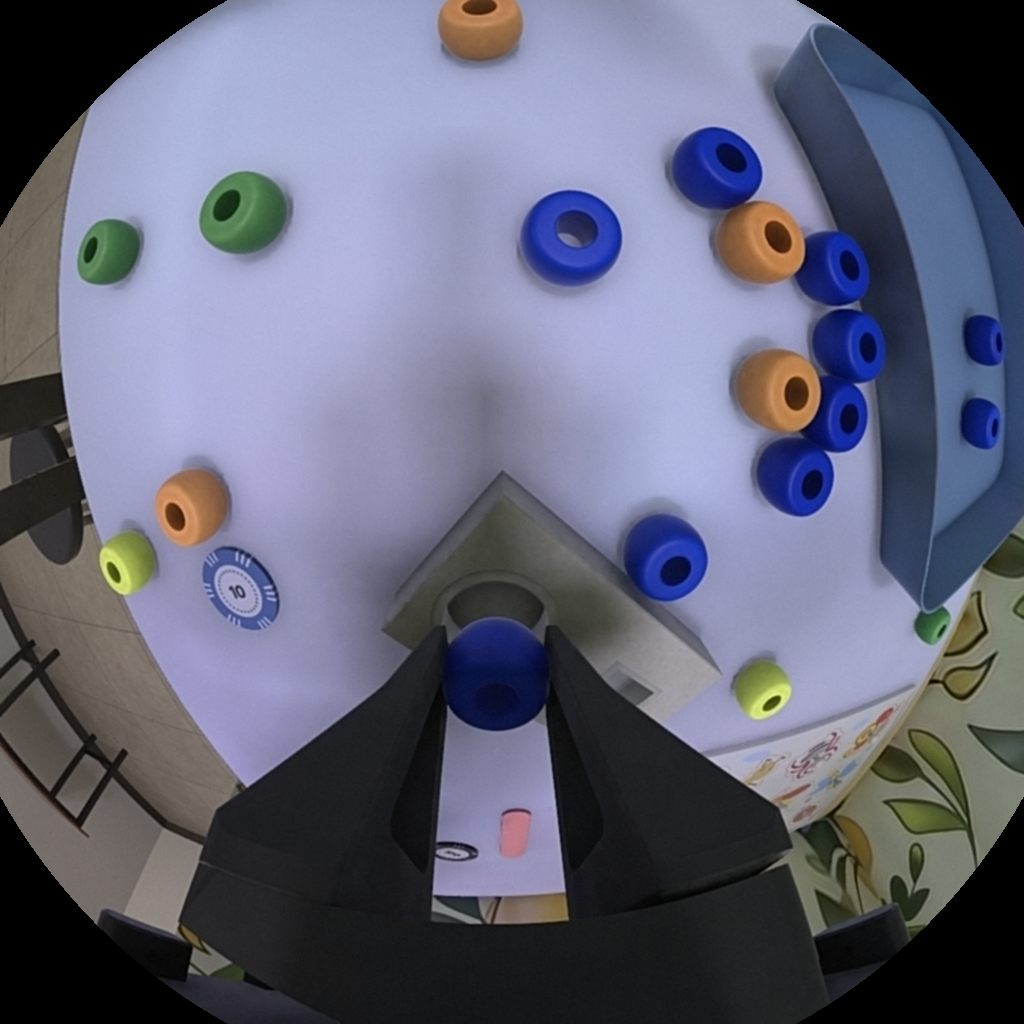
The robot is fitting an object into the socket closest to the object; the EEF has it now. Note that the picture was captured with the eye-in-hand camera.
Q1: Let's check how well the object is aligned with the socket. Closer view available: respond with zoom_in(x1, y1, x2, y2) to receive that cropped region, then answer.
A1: zoom_in(370, 530, 570, 730)
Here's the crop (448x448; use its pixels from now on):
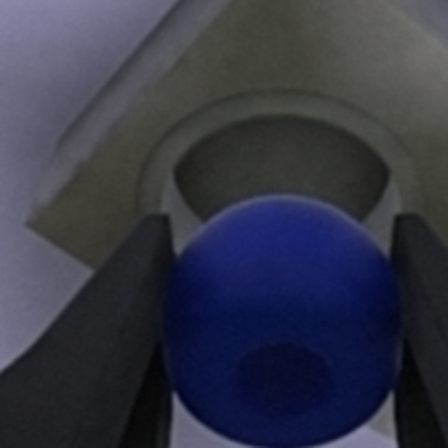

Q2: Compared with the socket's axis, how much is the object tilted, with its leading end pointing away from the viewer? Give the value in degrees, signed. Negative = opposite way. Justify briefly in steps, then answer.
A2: If it were straight, the object would be seen about 41° from end-on
It's seen about 35° from end-on
Its rear end leans 41 - 35 = 6° toward the viewer, so its leading end points away from the viewer
=> +6

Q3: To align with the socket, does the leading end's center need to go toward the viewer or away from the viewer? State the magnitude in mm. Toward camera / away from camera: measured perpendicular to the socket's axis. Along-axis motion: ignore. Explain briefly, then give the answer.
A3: Leading end at (282, 272), socket at (280, 216)
Gap along the axis ≈ 12.4 mm
Pushed straight in, it lands at (282, 214)
Its miss has a component of 1.2 px toward the viewer
Scale that way ≈ 5.68 px/mm
Offset = 1.2 / 5.68 = 0.2 mm
=> Away, 0.2 mm

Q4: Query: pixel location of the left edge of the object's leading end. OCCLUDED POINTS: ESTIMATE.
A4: (185, 270)

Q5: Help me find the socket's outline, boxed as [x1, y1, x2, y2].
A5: [161, 113, 400, 303]

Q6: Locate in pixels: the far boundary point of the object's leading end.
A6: (281, 346)

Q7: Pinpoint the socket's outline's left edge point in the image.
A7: (161, 213)

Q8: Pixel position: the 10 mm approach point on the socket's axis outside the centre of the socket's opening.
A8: (280, 262)

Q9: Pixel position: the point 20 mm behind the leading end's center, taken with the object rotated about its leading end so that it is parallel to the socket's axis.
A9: (281, 387)

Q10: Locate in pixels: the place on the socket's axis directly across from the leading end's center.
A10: (280, 273)
